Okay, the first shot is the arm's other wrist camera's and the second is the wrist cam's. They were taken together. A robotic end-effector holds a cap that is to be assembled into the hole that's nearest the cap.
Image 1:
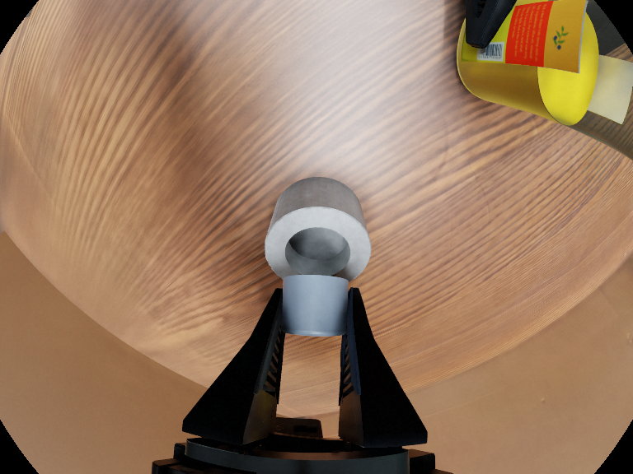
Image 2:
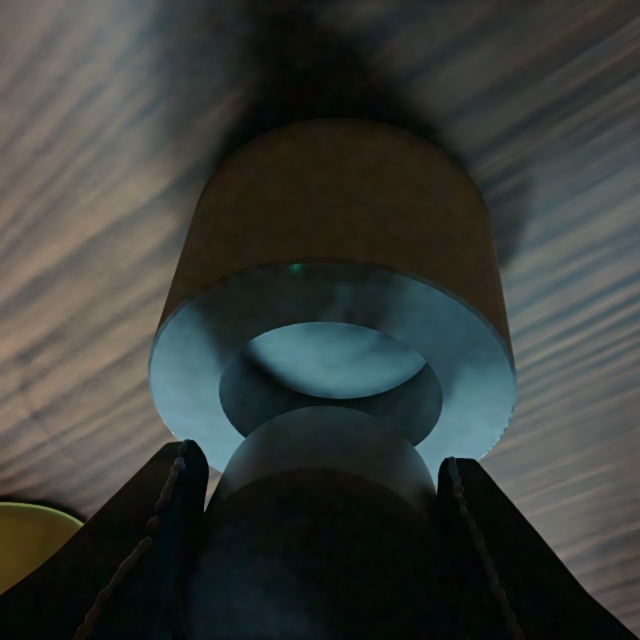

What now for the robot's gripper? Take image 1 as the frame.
Swing the cap's rear end 34.9 degrees to the near side, pivoting on its leading end. Then guide it straight in.
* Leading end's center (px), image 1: [315, 280]
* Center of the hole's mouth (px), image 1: [317, 254]
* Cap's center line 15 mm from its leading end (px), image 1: [314, 310]
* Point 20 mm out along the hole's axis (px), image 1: [317, 280]
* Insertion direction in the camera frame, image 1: [0.02, -0.59, 0.81]
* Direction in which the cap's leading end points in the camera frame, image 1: [0.04, -0.94, 0.32]
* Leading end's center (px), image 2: [326, 513]
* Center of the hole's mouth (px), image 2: [329, 402]
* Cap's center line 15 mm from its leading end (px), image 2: [320, 562]
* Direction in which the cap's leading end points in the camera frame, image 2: [0.06, -0.15, 0.99]
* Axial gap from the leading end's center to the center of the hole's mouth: 2.06 cm
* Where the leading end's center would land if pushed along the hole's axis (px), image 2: [334, 403]
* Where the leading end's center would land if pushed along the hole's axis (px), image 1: [316, 254]
